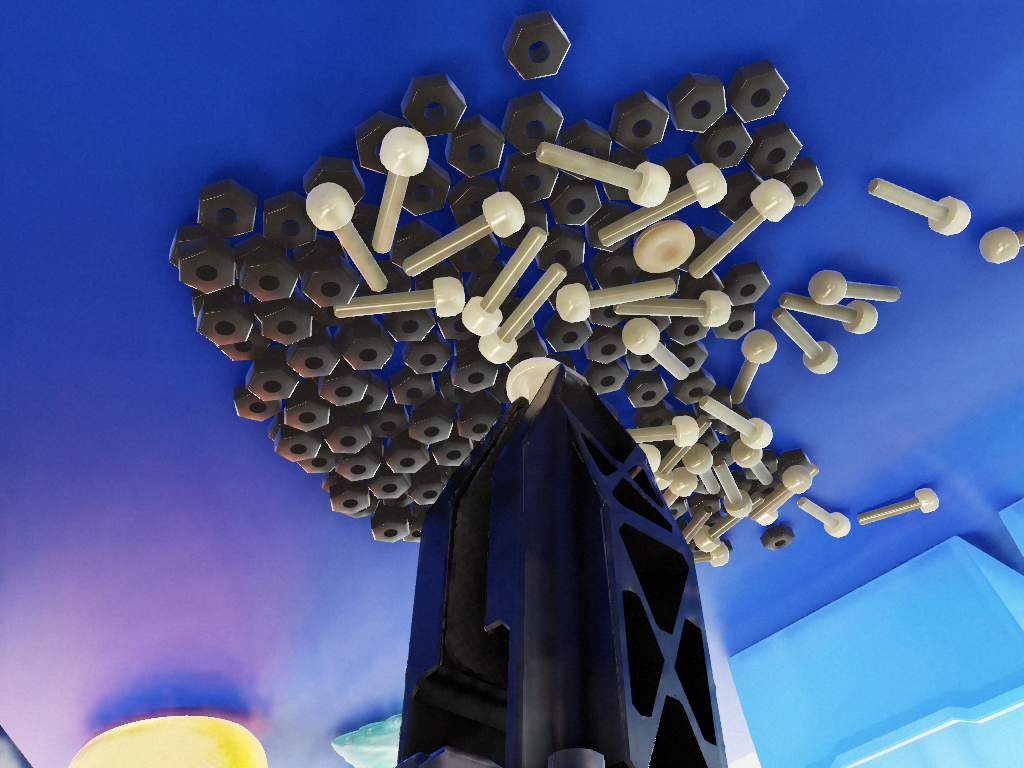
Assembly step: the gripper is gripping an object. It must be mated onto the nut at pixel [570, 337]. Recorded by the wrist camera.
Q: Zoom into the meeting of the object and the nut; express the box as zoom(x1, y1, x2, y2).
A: zoom(450, 240, 680, 470)
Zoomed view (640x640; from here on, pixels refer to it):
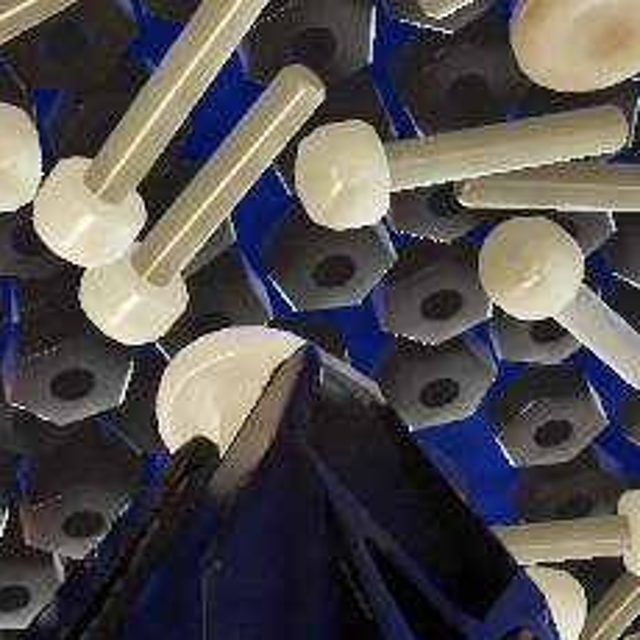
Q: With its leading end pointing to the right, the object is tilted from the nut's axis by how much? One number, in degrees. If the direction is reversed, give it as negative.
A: 10
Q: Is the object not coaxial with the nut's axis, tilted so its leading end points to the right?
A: Yes
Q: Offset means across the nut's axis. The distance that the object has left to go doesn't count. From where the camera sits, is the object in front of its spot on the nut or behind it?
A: behind
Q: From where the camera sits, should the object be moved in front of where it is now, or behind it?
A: in front
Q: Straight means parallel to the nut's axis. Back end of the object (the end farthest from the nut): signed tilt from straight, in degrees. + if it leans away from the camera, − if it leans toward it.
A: -12°
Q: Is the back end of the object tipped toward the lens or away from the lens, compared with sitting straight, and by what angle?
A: Toward the lens, 12°
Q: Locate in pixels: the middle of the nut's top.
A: [334, 271]
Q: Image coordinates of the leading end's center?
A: [251, 399]
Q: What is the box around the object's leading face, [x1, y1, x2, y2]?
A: [159, 326, 344, 469]
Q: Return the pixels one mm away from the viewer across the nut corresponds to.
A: 10.7
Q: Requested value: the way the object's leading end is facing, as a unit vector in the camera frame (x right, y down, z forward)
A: [0.04, -0.64, 0.77]
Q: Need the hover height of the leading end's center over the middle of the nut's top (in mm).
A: 7.2 mm
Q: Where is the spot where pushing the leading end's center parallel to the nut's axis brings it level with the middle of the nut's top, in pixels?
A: [227, 317]
